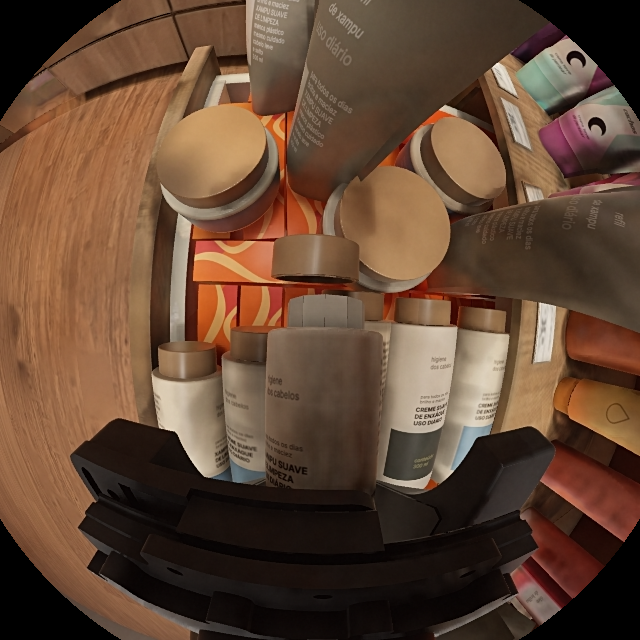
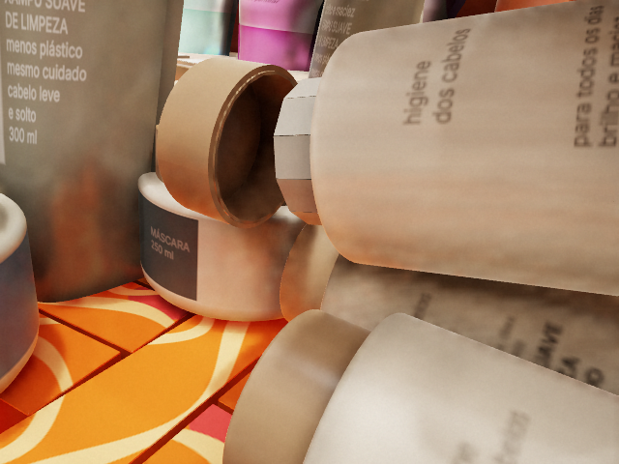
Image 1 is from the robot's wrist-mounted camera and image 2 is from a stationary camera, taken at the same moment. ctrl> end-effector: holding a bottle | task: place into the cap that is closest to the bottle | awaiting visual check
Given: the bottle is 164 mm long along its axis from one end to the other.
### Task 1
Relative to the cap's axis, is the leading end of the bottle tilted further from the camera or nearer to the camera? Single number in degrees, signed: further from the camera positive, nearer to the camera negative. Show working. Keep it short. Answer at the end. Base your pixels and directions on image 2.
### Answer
If it were straight, the bottle would be seen about 62° from end-on
It's seen about 59° from end-on
Its tail end leans 62 - 59 = 3° nearer to the camera, so its leading end points further from the camera
Answer: +3
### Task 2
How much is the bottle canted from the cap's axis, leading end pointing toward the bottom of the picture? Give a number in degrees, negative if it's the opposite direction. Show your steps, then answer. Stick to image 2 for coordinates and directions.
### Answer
Leading end at [315, 152]
50 mm back along its center line: [506, 151]
If it were straight, that would be at [499, 199]
The difference has a component of 46.8 px toward the top of the picture
At about 4.48 px/mm, that's 46.8 / 4.48 = 10.4 mm
Its tail end leans asin(10.4 / 50) = 12° that way, so its leading end points toward the bottom of the picture
Answer: +12
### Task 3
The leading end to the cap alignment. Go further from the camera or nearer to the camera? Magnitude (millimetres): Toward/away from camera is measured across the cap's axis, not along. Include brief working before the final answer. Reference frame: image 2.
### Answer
Image 2: leading end at [315, 152], cap at [265, 150]
Image 1: leading end at [326, 304], cap at [315, 280]
Let g be the gap along the axis, d the offset away from image 2's camera, and s the offset downward in image 2
s ≈ -2.8 mm
In image 2 it looks 13.3 mm out along the axis: 0.83 g + 0.55 d + 0.01 s = 13.3
In image 1 it looks 6.4 mm across the axis (right is positive): 0.93 d - 0.37 s = 6.4
Solving: g = 12.2 mm, d = 5.8 mm
Answer: nearer, 5.8 mm
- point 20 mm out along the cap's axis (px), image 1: [313, 318]
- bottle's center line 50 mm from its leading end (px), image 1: [323, 401]
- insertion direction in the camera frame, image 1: [0.05, -1.00, -0.06]
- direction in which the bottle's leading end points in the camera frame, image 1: [0.03, -0.99, 0.16]
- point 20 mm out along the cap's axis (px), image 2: [328, 167]
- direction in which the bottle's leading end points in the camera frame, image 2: [-0.85, -0.08, 0.52]
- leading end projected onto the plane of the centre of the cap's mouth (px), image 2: [278, 143]
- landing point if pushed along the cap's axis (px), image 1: [327, 280]
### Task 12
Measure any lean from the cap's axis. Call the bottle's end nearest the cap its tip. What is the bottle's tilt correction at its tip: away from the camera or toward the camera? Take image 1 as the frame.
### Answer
The tip needs 13° toward the camera.
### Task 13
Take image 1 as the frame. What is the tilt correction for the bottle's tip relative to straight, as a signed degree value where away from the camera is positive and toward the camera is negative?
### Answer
-13°
